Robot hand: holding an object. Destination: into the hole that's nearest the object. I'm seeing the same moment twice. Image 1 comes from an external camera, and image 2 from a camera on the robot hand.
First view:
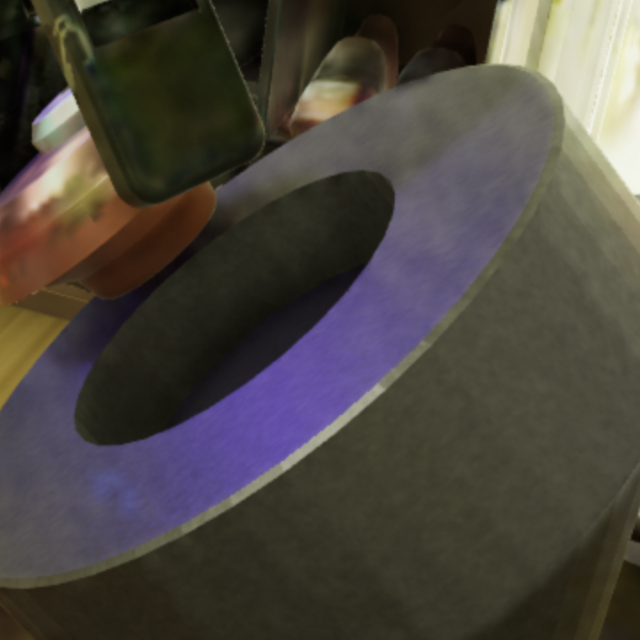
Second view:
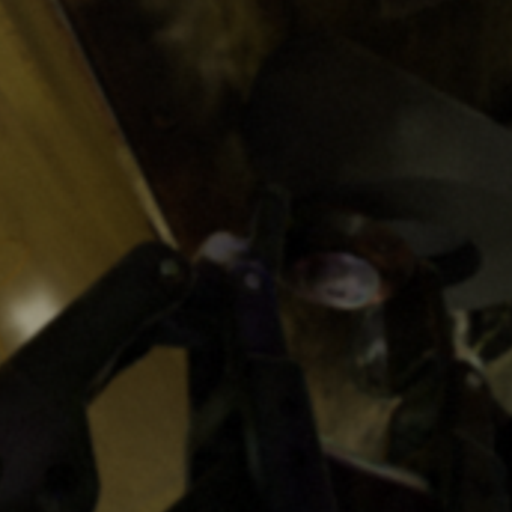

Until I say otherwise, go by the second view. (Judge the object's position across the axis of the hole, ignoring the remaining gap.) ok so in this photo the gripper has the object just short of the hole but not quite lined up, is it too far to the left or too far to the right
too far to the left
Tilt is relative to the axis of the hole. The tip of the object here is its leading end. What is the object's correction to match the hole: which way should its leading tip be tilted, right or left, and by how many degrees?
Left, 3 degrees
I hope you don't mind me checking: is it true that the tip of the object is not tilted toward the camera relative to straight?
Yes
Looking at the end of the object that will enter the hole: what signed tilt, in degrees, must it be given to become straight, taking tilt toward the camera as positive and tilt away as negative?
2°
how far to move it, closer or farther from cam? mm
farther, 24.3 mm
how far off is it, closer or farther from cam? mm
closer, 24.3 mm
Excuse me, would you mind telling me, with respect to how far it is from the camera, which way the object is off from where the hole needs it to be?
Too near the camera
